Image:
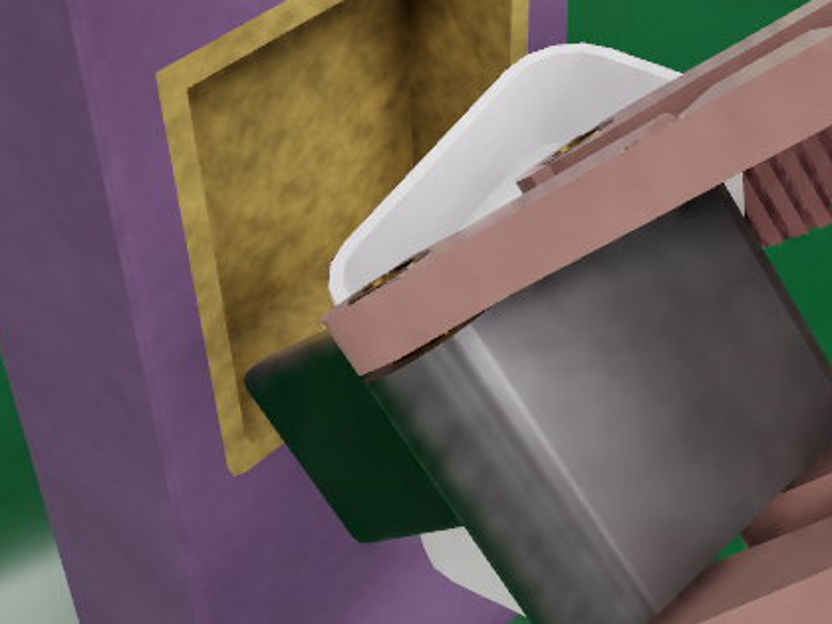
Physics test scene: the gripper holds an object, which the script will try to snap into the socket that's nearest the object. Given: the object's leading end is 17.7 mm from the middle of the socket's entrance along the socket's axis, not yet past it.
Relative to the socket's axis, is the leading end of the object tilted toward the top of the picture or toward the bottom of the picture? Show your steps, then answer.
Leading end at (468, 306)
10 mm back along its center line: (542, 337)
If it were straight, that would be at (537, 347)
The difference has a component of 10.9 px toward the top of the picture
At about 9.1 px/mm, that's 10.9 / 9.1 = 1.2 mm
Its back end leans asin(1.2 / 10) = 7° that way, so its leading end points toward the bottom of the picture
So: down

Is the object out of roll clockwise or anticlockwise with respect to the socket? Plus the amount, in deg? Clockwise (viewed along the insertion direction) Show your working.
Across its leading end, its midline runs from (370, 419) to (557, 203)
Matched to the socket, that would run from (365, 398) to (560, 224)
So it's rolled about 10° anticlockwise
So: anticlockwise, 10°

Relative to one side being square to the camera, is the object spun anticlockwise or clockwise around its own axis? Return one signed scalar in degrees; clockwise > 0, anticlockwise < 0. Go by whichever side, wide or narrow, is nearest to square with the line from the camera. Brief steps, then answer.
Across its leading end, its midline runs from (370, 419) to (557, 203)
Square to the camera, that would run from (408, 457) to (528, 152)
So it's rolled about 34° clockwise
So: 34

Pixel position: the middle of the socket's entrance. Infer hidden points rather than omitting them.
(375, 184)

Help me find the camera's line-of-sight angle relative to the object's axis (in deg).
60°

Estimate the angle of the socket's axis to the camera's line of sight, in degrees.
56°

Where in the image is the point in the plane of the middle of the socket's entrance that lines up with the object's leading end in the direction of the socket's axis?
(349, 237)
